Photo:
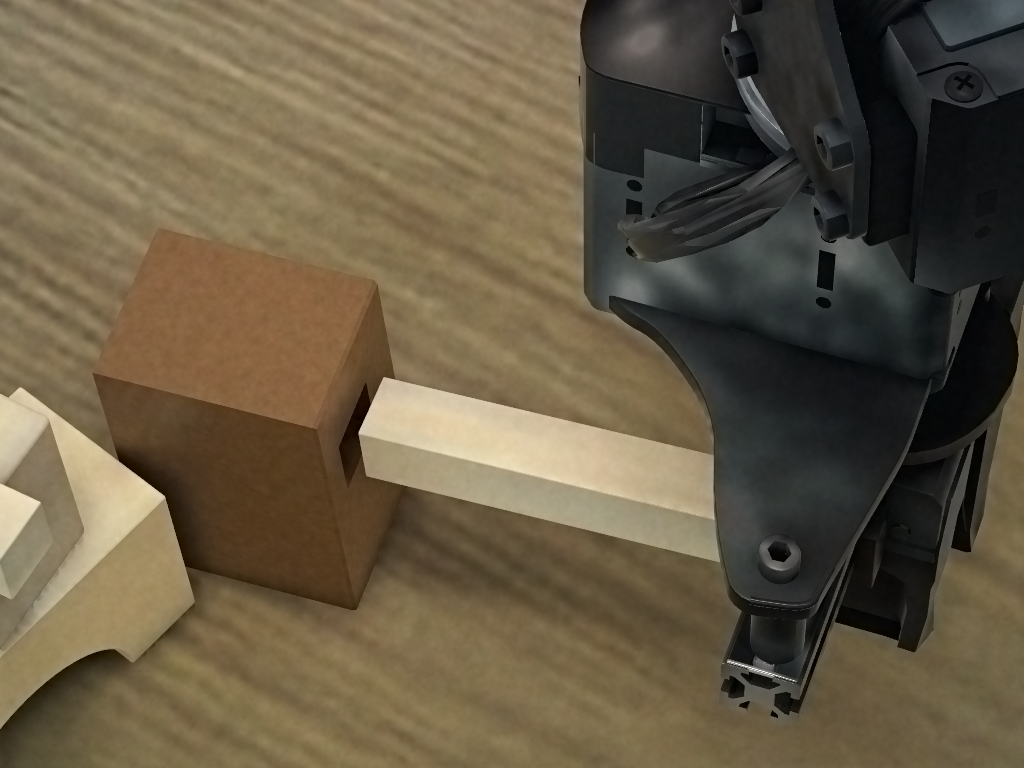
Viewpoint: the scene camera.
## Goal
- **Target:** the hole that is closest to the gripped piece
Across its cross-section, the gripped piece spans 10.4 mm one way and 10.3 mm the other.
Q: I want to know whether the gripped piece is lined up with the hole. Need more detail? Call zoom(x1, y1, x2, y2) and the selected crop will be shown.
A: zoom(290, 270, 610, 590)
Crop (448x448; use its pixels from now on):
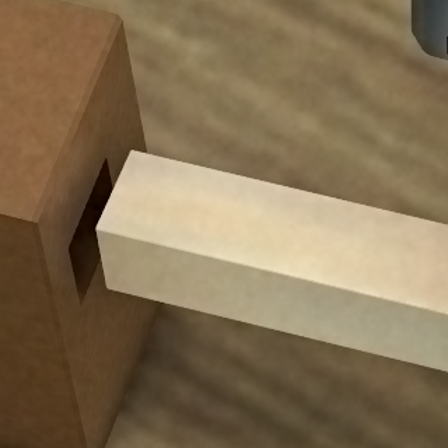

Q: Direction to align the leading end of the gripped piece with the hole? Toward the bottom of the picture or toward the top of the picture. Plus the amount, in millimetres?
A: Down, 2 mm

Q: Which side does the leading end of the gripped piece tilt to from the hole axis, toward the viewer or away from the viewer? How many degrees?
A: Away, 2 degrees

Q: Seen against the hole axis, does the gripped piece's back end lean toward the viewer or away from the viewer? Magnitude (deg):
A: Toward, 2 degrees

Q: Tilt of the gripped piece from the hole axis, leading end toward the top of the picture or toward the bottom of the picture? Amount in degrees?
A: Down, 1 degree

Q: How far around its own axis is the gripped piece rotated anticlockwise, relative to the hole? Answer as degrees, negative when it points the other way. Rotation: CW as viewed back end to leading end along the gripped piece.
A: -5

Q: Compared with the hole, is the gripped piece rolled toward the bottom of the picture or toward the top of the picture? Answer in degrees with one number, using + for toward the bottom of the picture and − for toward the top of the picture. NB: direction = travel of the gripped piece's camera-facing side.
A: -5

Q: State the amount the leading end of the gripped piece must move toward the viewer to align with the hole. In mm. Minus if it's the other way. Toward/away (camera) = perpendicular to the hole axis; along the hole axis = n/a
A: -3

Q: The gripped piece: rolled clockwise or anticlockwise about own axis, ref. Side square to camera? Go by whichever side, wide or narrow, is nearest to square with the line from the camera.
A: Clockwise

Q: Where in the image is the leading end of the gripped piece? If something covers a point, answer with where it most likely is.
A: (118, 219)

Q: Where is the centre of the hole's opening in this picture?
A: (93, 231)

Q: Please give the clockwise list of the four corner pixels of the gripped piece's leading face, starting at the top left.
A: (130, 148), (141, 210), (105, 289), (94, 228)

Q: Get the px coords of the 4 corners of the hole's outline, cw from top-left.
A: (106, 155), (118, 215), (80, 307), (68, 248)

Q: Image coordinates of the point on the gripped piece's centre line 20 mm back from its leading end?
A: (307, 264)

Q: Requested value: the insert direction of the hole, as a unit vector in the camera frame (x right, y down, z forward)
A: [-0.94, -0.23, 0.23]

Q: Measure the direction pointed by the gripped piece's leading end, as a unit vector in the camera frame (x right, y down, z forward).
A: [-0.94, -0.22, 0.26]

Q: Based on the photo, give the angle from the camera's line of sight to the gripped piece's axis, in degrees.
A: 73 degrees

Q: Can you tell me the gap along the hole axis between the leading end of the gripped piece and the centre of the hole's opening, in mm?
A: 3 mm

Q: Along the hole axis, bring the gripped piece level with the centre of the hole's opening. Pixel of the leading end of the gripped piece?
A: (89, 211)
